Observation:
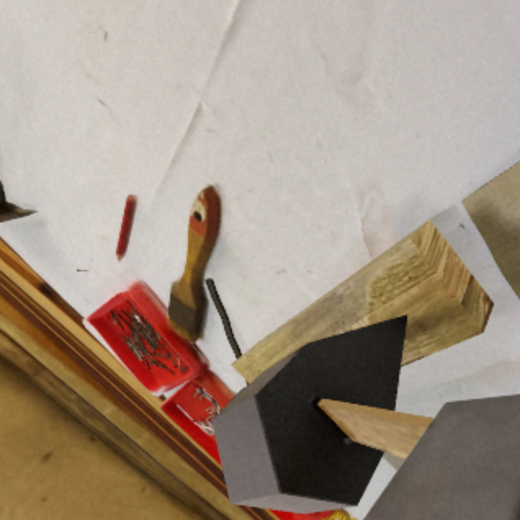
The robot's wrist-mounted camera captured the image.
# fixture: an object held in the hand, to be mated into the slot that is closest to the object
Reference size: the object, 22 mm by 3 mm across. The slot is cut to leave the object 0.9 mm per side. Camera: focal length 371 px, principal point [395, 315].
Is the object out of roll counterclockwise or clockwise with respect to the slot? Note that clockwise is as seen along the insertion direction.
Counterclockwise
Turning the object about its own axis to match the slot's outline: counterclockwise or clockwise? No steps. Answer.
Clockwise
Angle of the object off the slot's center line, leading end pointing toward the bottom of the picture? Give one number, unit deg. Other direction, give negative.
-14
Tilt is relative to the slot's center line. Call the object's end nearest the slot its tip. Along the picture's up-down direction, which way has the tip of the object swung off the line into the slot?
Upward
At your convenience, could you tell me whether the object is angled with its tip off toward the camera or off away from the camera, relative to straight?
Away
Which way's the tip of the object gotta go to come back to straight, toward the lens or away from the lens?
Toward
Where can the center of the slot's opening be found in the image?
[332, 420]
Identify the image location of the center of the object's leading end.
[338, 420]
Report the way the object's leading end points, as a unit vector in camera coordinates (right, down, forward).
[-0.55, 0.12, 0.83]
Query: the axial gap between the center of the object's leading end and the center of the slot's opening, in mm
6
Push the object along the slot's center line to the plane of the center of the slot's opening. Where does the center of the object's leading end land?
[328, 423]
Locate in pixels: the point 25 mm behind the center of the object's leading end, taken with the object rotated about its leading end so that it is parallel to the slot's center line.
[380, 404]
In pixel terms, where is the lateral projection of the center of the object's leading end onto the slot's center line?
[341, 416]
